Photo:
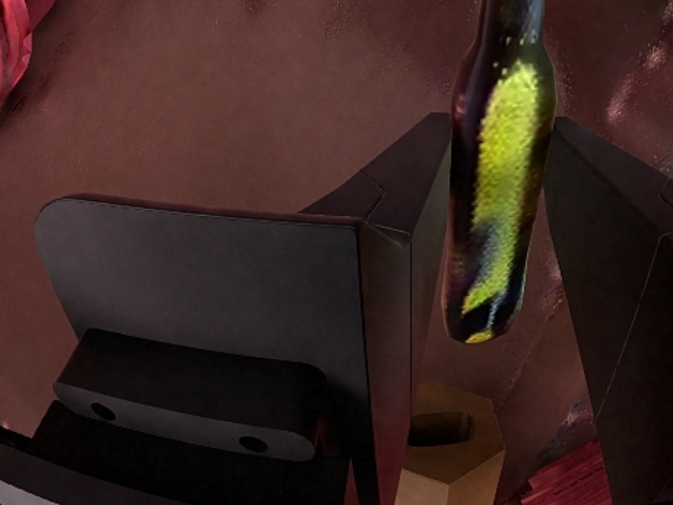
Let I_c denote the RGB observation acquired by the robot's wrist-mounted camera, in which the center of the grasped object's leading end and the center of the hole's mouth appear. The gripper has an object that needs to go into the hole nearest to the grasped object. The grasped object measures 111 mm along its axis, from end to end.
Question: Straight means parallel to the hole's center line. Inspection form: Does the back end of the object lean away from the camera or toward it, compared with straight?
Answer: The back end leans 15° toward the camera.
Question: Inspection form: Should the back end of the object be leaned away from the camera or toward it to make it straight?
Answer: The back end should be leaned 15° away from the camera.
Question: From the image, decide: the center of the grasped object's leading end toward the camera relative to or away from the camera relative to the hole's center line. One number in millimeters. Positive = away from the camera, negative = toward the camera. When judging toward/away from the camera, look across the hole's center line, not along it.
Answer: +14.9
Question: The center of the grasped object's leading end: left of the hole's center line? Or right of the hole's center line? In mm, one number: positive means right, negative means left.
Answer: +7.5
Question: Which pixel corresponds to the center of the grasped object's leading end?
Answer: (477, 335)
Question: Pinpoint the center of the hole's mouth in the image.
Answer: (437, 428)
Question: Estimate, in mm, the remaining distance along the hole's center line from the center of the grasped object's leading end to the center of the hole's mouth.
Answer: 23.2 mm
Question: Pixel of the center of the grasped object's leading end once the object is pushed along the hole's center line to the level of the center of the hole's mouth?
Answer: (469, 392)
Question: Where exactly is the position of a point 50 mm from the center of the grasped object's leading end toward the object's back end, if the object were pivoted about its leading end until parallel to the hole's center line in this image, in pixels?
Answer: (495, 168)
